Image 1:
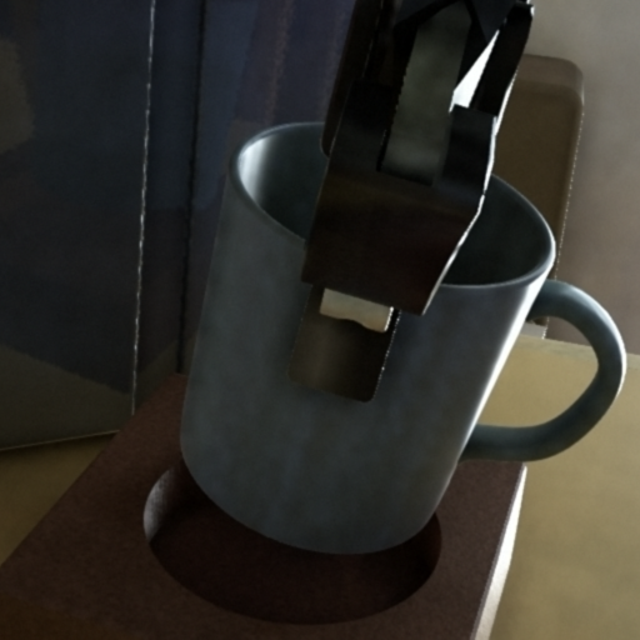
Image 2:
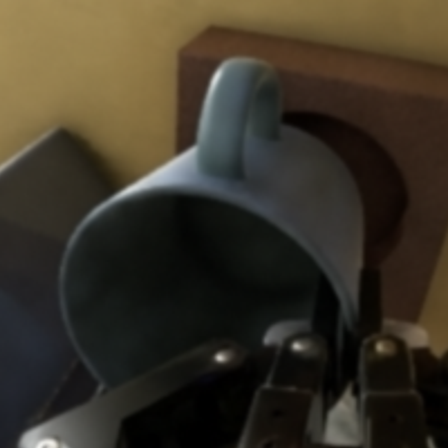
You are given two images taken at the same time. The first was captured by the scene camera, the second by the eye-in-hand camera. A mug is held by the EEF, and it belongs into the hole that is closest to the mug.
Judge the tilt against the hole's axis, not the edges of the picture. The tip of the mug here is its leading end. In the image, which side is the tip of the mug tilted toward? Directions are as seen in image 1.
Left

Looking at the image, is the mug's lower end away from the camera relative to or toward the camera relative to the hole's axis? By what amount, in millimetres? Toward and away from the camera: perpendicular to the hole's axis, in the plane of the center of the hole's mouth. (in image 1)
13.9 mm away

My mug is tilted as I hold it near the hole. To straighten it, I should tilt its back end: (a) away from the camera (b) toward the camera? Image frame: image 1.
a

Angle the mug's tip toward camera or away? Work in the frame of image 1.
toward
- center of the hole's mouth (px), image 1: [293, 519]
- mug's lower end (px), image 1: [309, 458]
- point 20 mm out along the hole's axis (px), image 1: [298, 460]
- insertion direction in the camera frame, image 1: [-0.07, 0.93, 0.36]
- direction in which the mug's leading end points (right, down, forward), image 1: [-0.23, 0.88, 0.42]
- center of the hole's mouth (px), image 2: [306, 204]
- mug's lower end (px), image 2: [267, 213]
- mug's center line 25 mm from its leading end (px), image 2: [252, 239]
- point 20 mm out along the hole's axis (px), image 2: [297, 230]
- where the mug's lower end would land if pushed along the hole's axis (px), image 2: [274, 198]
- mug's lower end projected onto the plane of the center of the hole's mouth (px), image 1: [305, 491]

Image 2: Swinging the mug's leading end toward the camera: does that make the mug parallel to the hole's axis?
yes

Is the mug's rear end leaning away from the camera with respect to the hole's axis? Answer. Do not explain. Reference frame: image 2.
no
